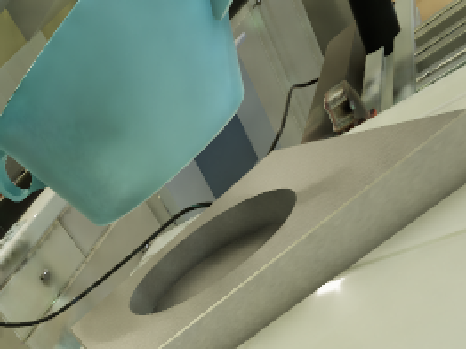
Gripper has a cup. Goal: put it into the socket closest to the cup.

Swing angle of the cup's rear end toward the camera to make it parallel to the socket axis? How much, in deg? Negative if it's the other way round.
+2
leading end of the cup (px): (163, 169)
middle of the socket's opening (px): (201, 255)
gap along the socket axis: 44.0 mm
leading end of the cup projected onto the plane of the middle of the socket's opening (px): (209, 247)
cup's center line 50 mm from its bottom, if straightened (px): (101, 62)
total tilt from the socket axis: 2°
